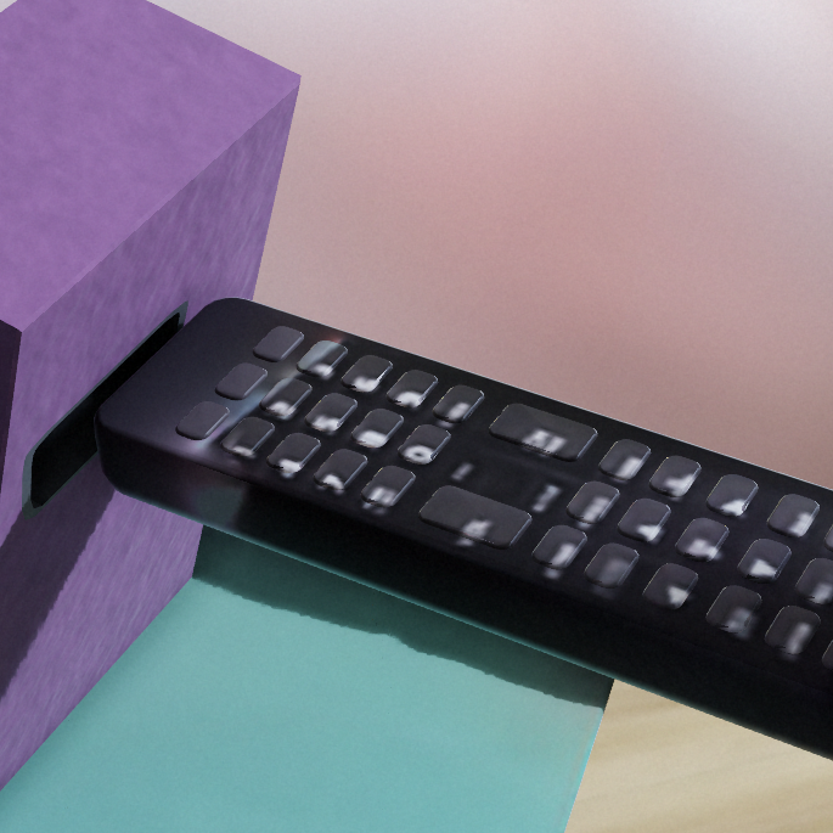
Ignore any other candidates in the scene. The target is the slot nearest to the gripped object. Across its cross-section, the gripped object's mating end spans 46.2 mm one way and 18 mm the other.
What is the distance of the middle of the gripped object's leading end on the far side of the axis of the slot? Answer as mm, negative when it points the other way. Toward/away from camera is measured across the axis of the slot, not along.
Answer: 6.8
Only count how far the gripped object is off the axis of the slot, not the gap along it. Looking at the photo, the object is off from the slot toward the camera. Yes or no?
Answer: No
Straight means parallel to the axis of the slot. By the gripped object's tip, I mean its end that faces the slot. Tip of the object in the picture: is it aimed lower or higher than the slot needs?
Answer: lower
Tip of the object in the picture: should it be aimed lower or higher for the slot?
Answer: higher
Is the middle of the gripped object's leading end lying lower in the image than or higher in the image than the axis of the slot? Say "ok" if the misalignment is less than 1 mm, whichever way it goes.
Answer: higher
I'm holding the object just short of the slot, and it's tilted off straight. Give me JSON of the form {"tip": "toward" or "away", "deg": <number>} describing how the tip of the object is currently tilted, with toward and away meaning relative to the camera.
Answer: {"tip": "away", "deg": 10}
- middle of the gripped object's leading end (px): (154, 387)
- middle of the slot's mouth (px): (104, 412)
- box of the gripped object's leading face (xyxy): [87, 301, 215, 473]
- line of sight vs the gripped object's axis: 63°
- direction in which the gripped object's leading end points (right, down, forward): [-0.86, -0.30, 0.41]
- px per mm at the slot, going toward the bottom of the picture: 5.6
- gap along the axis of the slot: 3.8 mm
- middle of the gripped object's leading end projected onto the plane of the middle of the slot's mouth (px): (137, 377)
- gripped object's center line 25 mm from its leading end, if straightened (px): (273, 451)
